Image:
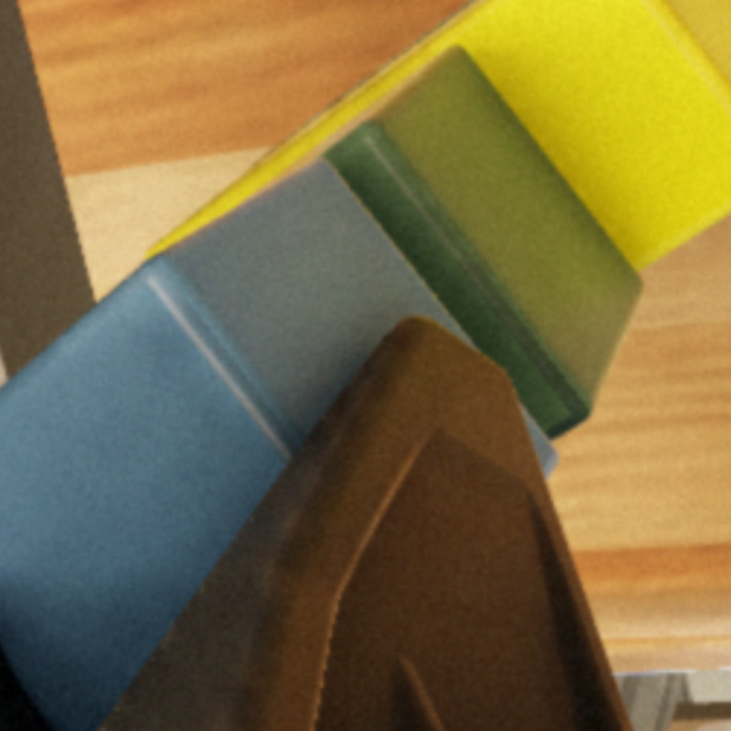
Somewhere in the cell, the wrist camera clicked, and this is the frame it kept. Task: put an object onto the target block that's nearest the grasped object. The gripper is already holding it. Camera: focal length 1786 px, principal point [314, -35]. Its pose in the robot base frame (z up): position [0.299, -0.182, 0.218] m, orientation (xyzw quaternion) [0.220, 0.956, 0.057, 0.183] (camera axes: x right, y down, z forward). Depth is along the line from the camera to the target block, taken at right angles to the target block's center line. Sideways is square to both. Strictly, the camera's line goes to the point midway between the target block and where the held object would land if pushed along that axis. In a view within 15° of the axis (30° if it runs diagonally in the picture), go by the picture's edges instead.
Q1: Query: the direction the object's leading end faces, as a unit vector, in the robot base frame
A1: [-0.03, 0.08, -1.00]
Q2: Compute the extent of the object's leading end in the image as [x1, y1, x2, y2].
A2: [85, 149, 569, 645]
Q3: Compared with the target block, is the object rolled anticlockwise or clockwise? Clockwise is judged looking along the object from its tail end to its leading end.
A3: Anticlockwise
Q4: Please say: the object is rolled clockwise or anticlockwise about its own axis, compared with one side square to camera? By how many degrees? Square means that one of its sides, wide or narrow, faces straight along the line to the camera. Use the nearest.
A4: Clockwise, 4°
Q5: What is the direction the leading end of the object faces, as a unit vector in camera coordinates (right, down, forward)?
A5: [0.38, -0.13, 0.91]
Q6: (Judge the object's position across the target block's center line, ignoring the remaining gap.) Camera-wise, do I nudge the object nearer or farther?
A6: nearer
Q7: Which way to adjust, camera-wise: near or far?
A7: Near.
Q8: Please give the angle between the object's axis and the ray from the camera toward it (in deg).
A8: 31°
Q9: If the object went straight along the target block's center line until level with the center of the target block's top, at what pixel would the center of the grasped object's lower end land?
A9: [330, 382]
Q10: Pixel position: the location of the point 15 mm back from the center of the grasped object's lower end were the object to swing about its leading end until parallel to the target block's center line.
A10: [245, 490]
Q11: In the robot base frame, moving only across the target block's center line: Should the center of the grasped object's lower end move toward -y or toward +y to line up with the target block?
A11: -y
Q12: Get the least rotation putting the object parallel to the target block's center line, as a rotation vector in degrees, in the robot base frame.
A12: [-5, -2, 0]
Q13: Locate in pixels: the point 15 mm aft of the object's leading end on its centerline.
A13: [233, 477]
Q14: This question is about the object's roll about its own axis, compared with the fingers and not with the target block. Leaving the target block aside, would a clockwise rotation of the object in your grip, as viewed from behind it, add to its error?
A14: No
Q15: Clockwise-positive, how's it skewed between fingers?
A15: -13°
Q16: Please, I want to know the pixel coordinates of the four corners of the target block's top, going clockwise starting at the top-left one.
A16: [111, 308], [367, 118], [598, 419], [322, 590]
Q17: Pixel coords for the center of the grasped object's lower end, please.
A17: [314, 403]
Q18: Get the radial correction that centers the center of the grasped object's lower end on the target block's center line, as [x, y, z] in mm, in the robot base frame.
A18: [-1.9, -1.2, 0.0]
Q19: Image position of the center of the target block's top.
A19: [344, 361]
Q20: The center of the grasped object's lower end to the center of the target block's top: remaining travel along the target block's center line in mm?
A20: 4.1 mm
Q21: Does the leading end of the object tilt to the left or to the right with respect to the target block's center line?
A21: Right
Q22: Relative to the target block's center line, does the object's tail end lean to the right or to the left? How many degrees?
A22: Left, 5°
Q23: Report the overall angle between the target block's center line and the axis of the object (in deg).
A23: 5°
